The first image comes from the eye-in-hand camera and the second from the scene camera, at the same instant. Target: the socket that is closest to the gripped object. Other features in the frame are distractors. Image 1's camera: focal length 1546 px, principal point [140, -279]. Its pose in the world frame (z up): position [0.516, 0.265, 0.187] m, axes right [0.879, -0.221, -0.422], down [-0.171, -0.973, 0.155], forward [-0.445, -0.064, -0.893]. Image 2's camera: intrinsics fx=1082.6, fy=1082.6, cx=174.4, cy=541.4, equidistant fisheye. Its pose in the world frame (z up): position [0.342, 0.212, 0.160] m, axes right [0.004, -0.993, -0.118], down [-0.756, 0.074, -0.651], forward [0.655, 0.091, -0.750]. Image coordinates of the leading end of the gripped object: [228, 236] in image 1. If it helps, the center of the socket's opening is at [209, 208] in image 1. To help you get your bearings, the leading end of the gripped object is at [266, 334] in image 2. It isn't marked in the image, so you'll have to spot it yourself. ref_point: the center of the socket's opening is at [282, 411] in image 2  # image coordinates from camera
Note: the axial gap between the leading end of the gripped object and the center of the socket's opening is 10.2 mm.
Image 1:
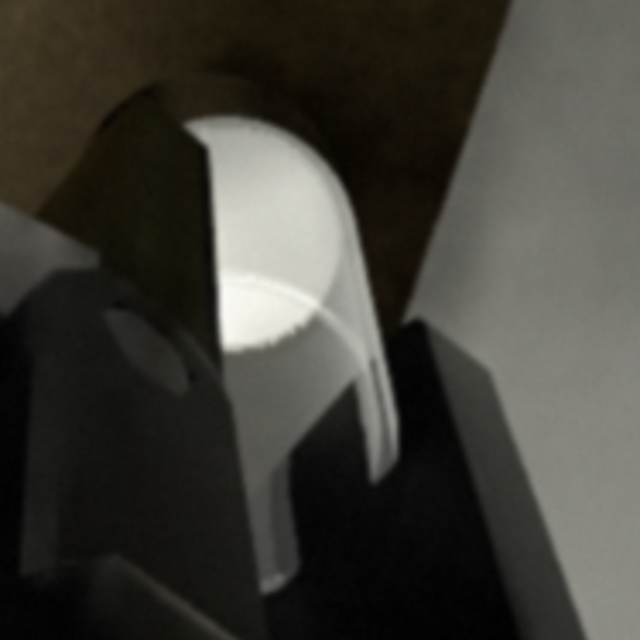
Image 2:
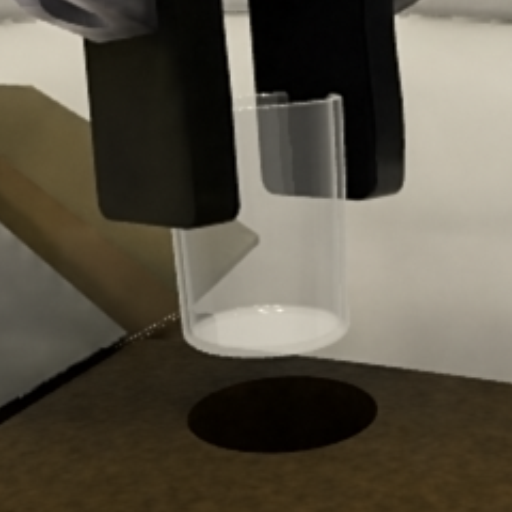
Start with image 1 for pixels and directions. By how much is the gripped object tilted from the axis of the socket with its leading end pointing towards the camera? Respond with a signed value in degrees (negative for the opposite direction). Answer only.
0.0

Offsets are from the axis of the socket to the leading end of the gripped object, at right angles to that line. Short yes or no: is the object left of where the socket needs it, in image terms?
No

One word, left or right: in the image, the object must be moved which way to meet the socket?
left

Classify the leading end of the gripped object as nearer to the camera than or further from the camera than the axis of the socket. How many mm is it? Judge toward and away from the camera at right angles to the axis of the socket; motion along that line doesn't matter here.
Nearer, 2.1 mm

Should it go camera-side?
No.
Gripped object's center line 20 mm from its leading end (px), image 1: [226, 352]
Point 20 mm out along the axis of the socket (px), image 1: [192, 307]
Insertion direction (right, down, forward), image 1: [0.11, -0.09, 0.99]
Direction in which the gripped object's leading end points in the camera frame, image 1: [0.06, -0.10, 0.99]
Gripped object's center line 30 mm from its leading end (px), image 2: [250, 109]
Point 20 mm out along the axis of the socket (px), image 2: [270, 268]
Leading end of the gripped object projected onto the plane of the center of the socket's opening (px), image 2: [272, 404]
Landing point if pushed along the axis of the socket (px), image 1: [234, 190]
